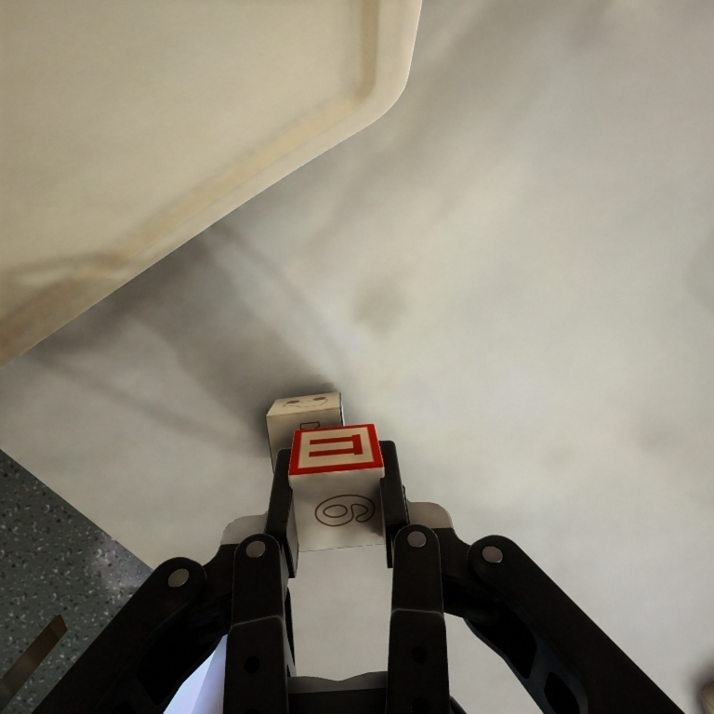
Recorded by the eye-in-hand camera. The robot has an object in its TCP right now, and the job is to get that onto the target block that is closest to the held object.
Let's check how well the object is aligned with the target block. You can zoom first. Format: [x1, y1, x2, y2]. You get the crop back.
[200, 330, 480, 610]
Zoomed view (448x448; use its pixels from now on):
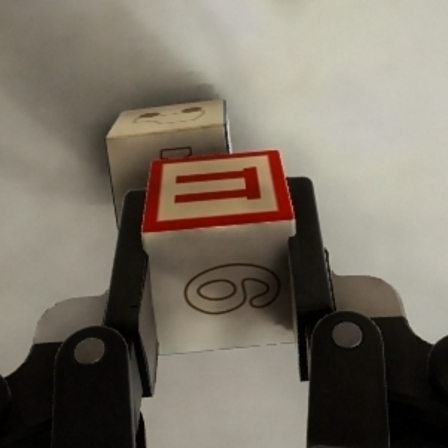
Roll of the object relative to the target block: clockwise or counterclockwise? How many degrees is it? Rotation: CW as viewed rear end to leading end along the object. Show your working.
Across its leading end, its midline runs from (157, 215) to (282, 204)
Matched to the target block, that would run from (157, 218) to (282, 202)
So it's rolled about 3° clockwise
Final answer: Clockwise, 3 degrees
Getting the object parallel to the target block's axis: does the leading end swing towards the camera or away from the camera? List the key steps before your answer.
Leading end at (219, 210)
20 mm back along its center line: (222, 260)
If it were straight, that would be at (219, 243)
The difference has a component of 16.6 px away from the camera
At about 4.53 px/mm, that's 16.6 / 4.53 = 3.7 mm
Its rear end leans asin(3.7 / 20) = 11° that way, so its leading end points towards the camera
Final answer: Away
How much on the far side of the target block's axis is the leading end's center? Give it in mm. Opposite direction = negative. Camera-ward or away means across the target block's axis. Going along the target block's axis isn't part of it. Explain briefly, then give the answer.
Leading end at (219, 210), target block at (172, 189)
Gap along the axis ≈ 6.0 mm
Pushed straight on, it lands at (220, 201)
Its miss has a component of 7.1 px away from the camera
Scale that way ≈ 3.93 px/mm
Offset = 7.1 / 3.93 = 1.8 mm
Final answer: 1.8
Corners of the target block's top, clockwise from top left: (102, 137), (226, 122), (241, 240), (119, 255)
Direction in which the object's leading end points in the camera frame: [-0.07, -0.31, 0.95]
